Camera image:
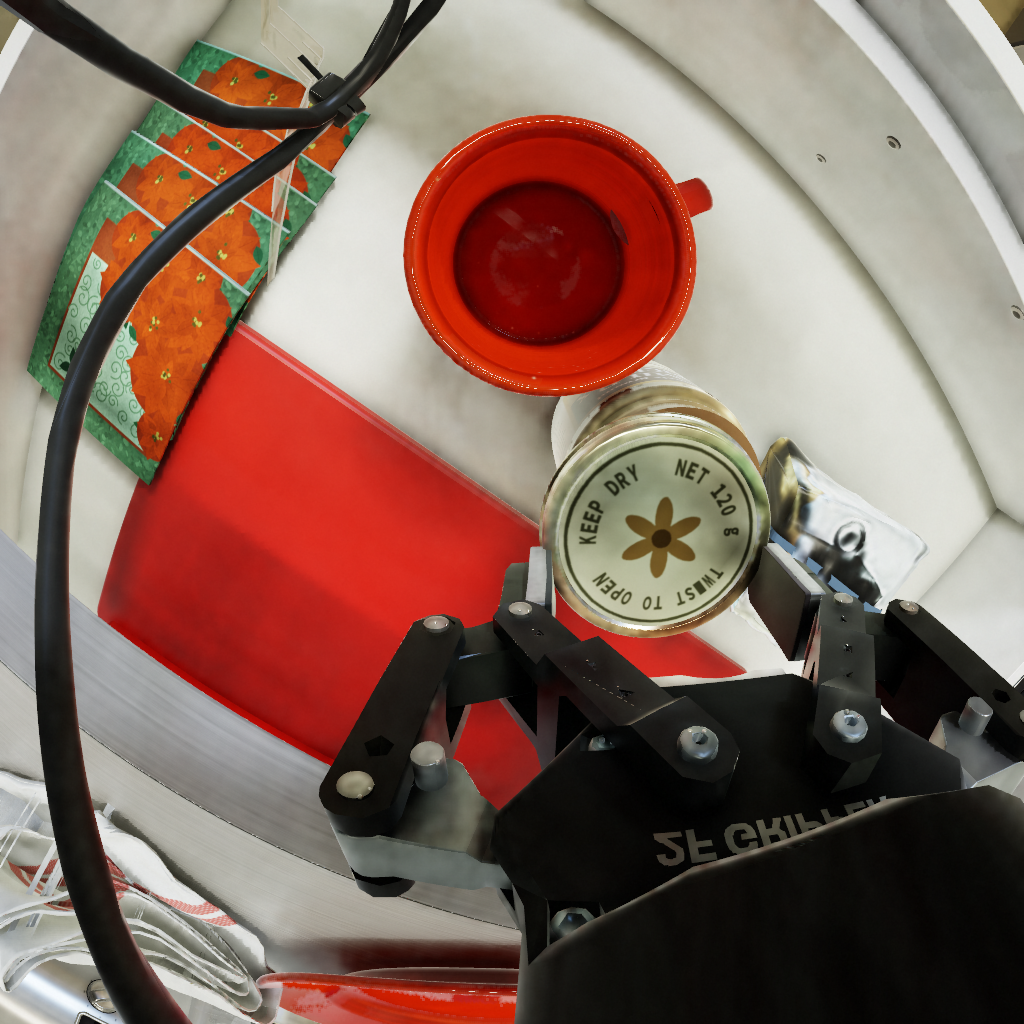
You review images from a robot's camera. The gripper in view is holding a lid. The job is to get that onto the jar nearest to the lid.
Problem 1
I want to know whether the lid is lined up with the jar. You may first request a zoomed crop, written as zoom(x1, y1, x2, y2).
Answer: zoom(480, 310, 860, 690)
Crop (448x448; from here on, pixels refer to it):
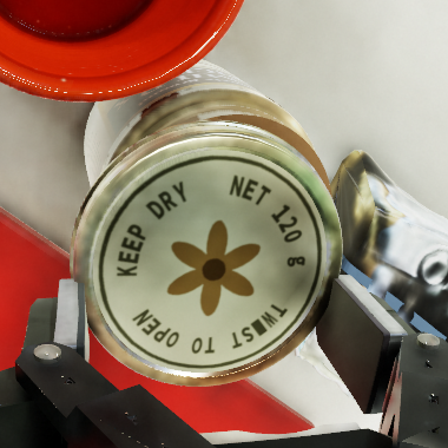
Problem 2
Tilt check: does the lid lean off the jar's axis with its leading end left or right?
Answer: right
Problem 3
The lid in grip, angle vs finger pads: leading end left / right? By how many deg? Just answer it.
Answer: 0.0°
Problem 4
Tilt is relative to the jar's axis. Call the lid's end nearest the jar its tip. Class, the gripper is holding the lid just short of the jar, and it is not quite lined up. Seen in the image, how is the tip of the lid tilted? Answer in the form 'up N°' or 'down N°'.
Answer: down 5.1°
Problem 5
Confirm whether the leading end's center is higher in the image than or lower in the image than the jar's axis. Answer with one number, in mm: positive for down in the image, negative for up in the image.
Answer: 1.8
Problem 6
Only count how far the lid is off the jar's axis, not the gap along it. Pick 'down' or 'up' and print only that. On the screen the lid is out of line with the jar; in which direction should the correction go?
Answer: up
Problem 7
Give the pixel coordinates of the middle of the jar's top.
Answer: (229, 225)
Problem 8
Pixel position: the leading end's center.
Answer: (207, 257)
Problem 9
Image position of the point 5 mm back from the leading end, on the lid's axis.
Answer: (211, 264)
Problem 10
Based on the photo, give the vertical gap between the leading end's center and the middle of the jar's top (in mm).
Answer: 16.6 mm
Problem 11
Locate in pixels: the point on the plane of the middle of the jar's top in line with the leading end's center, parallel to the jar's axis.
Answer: (193, 231)
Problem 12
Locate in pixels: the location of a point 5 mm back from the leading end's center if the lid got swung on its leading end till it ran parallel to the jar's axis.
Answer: (212, 266)
